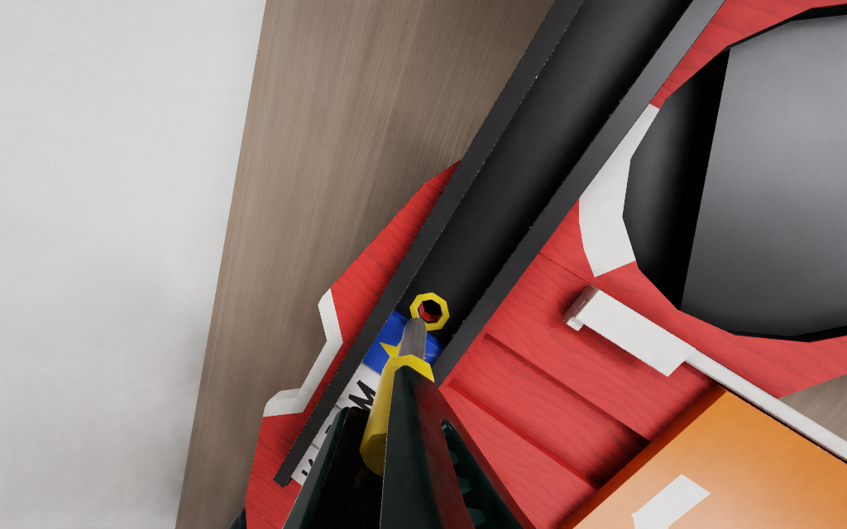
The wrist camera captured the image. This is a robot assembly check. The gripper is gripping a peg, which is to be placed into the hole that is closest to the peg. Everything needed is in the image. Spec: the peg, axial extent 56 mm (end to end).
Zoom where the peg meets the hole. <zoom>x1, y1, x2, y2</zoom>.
<zoom>370, 270, 480, 380</zoom>
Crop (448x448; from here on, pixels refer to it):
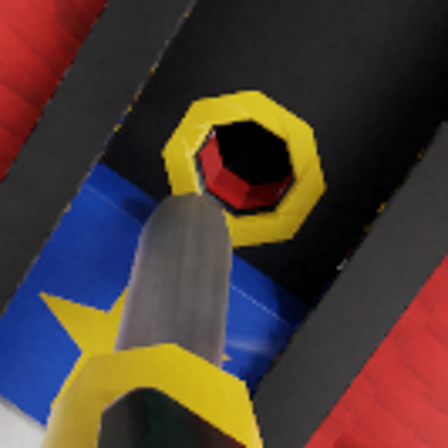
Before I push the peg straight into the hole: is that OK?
No. Swing the peg's tail end 9° left and 11° up in the image, pivoting on its leading end. Move the peg 3.8 mm right and 2.6 mm up in the image. Then guide it straight in.
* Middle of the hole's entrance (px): (242, 169)
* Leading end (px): (189, 221)
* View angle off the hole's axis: 22°
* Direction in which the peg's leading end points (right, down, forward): [0.06, -0.33, 0.94]
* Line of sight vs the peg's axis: 33°
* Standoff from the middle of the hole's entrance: 10.0 mm
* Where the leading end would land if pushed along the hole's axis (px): (210, 188)
